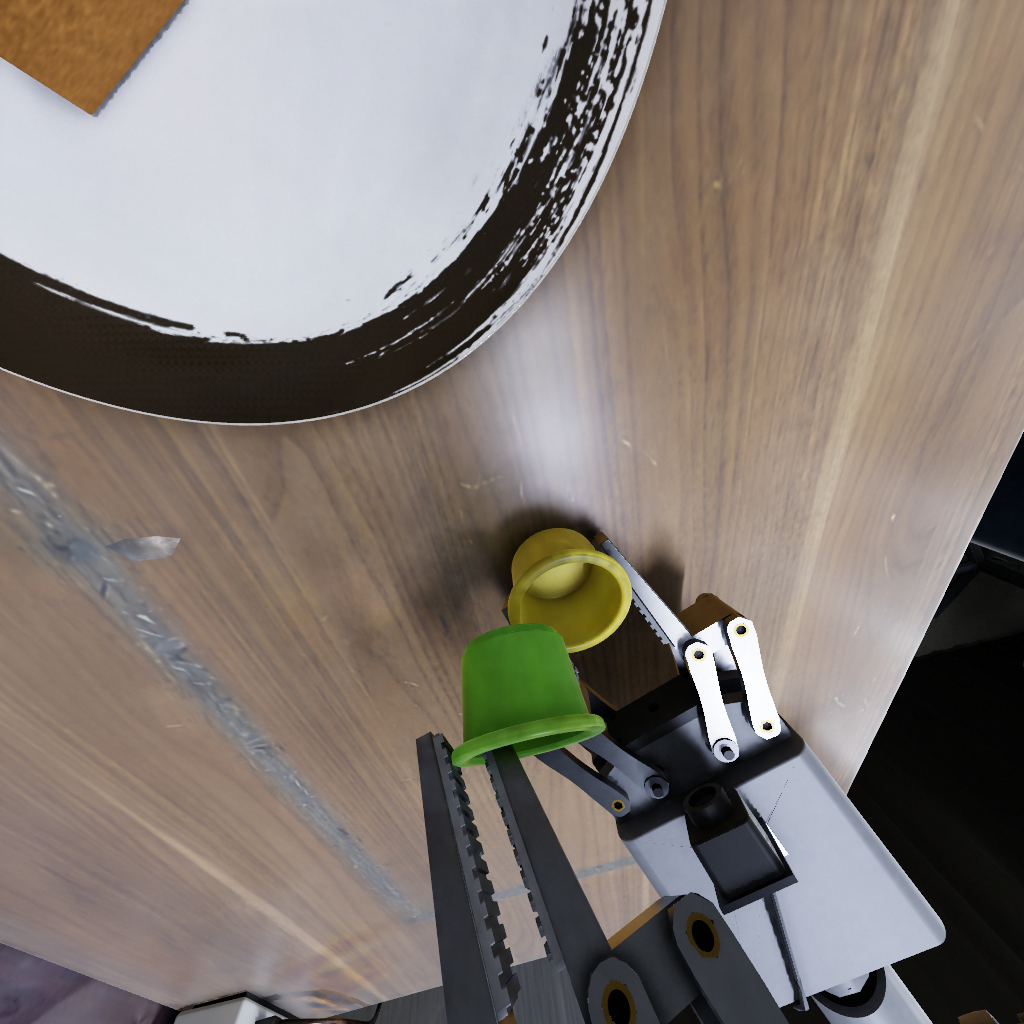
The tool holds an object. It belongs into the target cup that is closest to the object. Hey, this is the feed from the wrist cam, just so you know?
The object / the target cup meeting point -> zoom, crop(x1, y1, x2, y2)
crop(330, 430, 740, 840)
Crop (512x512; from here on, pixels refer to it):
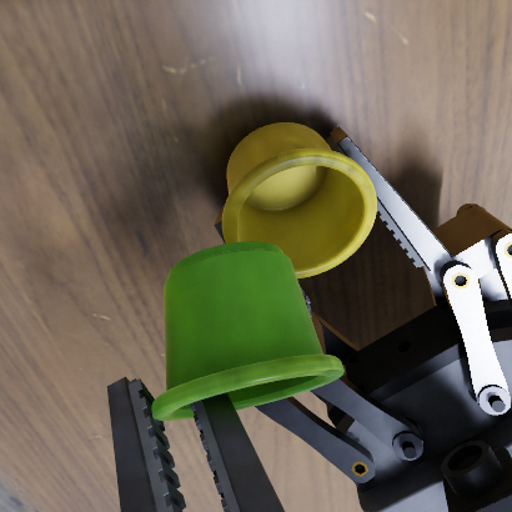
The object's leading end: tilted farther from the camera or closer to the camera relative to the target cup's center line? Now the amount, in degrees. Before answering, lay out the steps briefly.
If it were straight, the object would be seen about 47° from end-on
It's seen about 71° from end-on
Its rear end leans 71 - 47 = 24° farther from the camera, so its leading end points closer to the camera
So: closer, 24°
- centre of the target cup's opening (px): (301, 221)
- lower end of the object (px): (226, 266)
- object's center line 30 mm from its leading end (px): (247, 378)
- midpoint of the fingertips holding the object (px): (168, 389)
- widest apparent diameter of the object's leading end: 117 px
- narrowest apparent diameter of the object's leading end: 42 px
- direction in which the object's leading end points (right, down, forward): [-0.18, -0.74, 0.65]
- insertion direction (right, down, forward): [-0.13, -0.42, 0.90]
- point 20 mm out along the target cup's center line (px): (321, 266)
